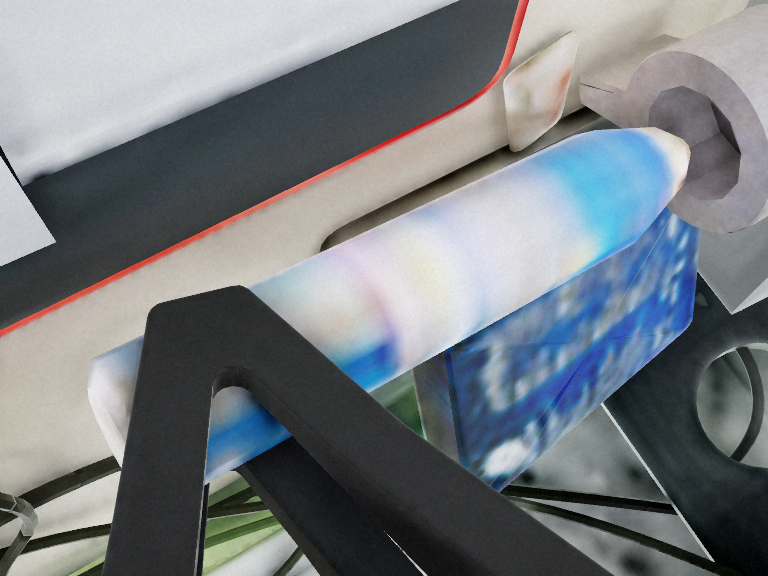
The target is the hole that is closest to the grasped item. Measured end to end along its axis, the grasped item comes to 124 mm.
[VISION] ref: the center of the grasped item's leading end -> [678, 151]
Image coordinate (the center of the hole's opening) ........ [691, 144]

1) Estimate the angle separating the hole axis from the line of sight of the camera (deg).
51 degrees

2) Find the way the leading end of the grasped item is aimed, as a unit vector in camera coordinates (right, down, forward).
[0.80, -0.40, 0.44]

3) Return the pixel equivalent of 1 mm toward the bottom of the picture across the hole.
4.8

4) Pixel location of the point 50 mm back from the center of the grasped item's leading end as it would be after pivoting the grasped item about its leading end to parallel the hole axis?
[481, 255]

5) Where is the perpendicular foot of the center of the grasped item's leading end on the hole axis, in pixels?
[679, 151]

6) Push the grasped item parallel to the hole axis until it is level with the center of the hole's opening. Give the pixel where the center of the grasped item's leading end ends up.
[690, 144]

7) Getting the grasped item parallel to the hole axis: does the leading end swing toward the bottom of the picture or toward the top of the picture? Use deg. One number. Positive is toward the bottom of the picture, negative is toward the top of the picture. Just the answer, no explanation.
-1

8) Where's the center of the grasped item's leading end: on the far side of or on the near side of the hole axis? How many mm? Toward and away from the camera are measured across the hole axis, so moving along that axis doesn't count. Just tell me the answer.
Far side, 0.2 mm

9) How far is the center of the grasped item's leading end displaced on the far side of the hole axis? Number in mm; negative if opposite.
0.2

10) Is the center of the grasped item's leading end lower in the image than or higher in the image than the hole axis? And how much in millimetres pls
Higher, 0.1 mm

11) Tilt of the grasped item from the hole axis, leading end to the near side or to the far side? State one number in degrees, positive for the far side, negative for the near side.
8
